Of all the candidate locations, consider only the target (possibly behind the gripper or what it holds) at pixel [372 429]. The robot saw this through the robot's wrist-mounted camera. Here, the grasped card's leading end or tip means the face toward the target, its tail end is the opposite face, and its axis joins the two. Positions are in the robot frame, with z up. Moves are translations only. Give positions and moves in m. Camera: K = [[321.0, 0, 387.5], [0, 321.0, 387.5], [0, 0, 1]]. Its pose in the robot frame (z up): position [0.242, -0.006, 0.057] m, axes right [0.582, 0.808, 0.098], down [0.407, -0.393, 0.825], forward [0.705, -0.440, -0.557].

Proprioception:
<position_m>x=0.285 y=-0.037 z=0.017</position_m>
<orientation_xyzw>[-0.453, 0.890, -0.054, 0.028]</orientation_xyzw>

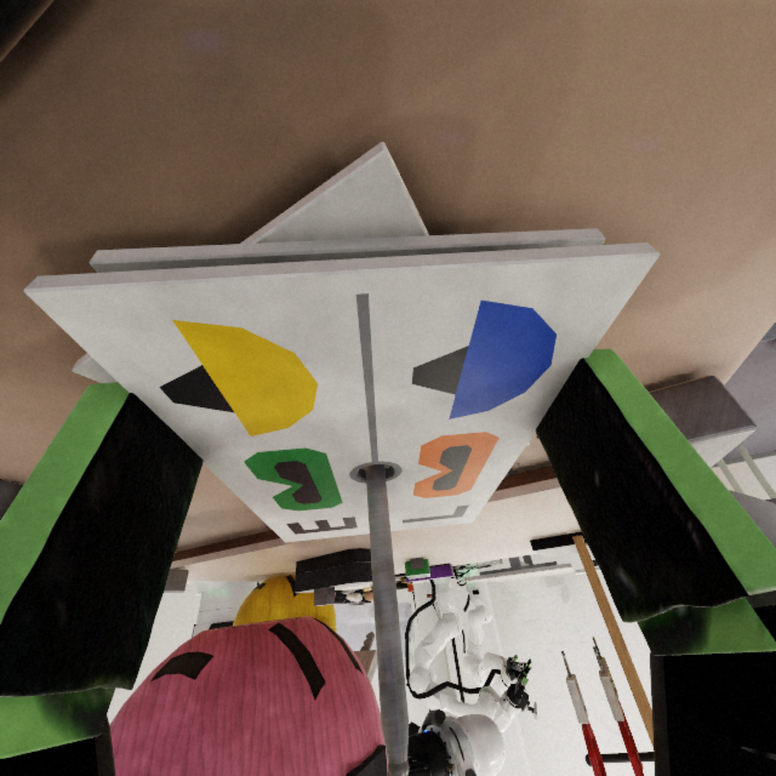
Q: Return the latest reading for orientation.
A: [-0.453, 0.890, -0.054, 0.028]

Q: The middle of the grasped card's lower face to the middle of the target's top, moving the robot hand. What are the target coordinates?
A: x=0.288 y=-0.039 z=0.006

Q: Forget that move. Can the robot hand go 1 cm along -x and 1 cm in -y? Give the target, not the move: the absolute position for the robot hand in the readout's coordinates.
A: x=0.275 y=-0.047 z=0.017
